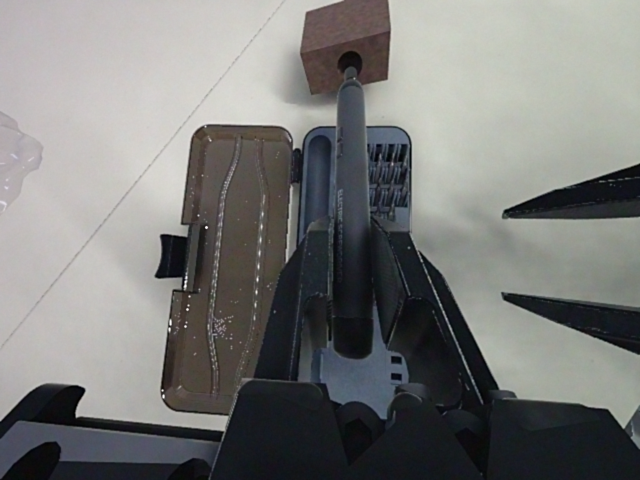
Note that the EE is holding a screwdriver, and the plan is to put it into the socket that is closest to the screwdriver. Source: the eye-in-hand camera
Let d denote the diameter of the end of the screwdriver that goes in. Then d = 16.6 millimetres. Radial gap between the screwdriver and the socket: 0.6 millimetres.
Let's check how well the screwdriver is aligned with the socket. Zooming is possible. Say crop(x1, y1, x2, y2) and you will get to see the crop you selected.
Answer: crop(270, 0, 440, 170)
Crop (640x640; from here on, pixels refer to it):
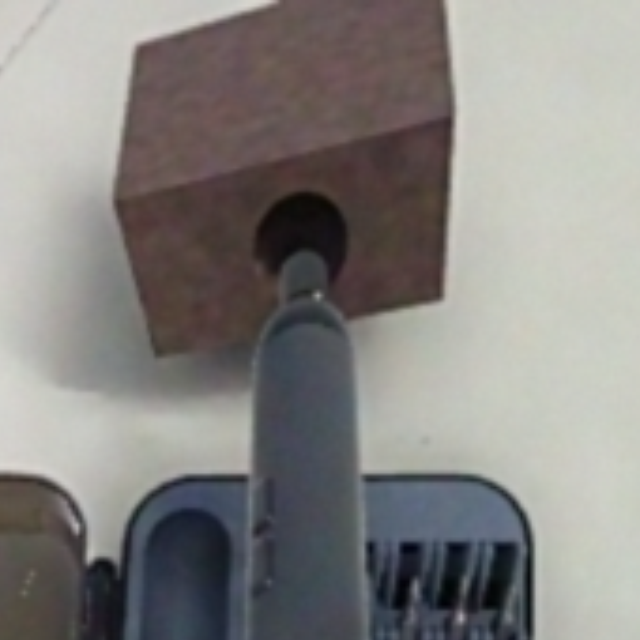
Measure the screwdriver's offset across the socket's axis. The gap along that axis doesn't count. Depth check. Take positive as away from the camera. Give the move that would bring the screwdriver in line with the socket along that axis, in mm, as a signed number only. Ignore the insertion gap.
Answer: +7
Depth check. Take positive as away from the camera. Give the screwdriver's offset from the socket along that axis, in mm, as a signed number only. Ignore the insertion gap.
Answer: -7
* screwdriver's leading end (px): [303, 274]
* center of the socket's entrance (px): [300, 249]
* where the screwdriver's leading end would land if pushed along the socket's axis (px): [304, 207]
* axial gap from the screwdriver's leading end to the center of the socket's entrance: 1.8 cm
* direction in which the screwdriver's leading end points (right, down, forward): [0.05, -0.94, 0.35]
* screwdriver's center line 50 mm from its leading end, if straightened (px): [299, 502]
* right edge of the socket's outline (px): [349, 245]
